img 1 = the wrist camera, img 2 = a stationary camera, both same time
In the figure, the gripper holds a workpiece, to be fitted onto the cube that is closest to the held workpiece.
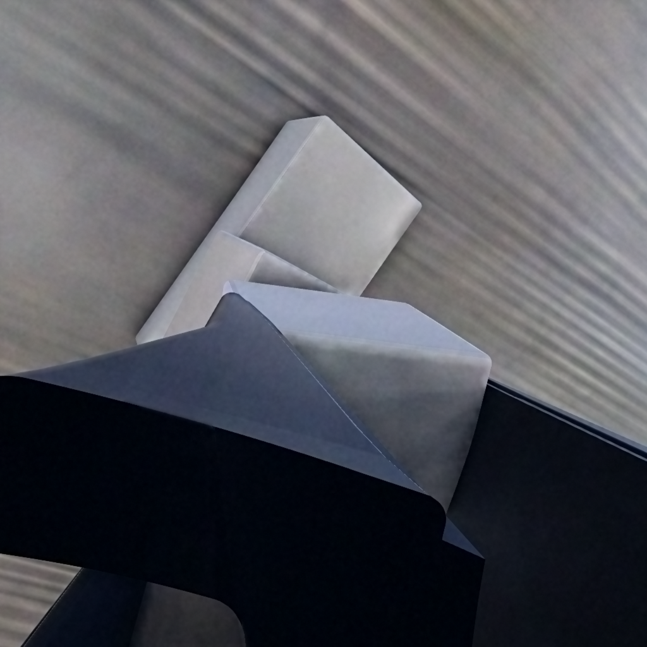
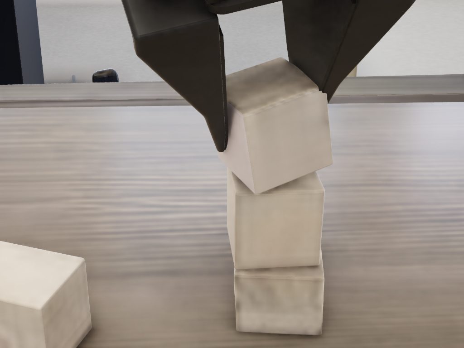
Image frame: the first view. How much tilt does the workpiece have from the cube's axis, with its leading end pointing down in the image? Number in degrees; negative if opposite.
1.7
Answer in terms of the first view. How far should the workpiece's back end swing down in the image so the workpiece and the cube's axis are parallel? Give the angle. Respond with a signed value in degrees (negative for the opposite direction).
1.7
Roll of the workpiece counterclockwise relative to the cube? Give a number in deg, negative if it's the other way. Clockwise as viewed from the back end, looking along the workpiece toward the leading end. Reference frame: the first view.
19.6
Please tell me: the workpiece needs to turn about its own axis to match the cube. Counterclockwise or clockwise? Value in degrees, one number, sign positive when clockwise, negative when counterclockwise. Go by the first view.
19.6
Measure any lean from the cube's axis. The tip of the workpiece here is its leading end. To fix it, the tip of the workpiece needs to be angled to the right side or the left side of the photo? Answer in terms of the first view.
It needs to be angled to the left side.
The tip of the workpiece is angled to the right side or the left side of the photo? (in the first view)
It is angled to the right side.
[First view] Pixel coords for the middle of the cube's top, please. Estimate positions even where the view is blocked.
(298, 372)
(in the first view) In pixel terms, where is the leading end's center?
(304, 383)
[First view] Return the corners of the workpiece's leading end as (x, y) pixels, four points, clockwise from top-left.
(224, 276), (411, 303), (374, 476), (196, 463)
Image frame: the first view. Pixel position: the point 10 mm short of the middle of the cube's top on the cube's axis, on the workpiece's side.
(321, 394)
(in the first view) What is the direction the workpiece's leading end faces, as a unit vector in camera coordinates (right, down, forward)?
[-0.21, -0.24, 0.95]
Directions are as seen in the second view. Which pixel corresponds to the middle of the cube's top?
(274, 170)
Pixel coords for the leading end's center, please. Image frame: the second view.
(274, 160)
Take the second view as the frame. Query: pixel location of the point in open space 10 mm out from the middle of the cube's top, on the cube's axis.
(275, 143)
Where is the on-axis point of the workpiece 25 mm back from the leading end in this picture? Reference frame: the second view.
(265, 93)
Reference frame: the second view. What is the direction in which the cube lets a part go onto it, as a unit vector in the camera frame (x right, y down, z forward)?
[-0.01, 0.89, 0.46]
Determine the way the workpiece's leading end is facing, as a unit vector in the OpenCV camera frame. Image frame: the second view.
[0.14, 0.84, 0.52]
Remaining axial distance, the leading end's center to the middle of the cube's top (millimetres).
3.9 mm
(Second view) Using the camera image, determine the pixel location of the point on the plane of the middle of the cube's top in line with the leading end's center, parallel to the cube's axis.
(274, 171)
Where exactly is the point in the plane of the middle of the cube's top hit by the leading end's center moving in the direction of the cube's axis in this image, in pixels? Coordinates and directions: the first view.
(296, 375)
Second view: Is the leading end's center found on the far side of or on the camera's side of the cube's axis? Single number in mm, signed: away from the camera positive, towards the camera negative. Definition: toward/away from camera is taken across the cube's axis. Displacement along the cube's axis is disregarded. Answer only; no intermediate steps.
-0.5
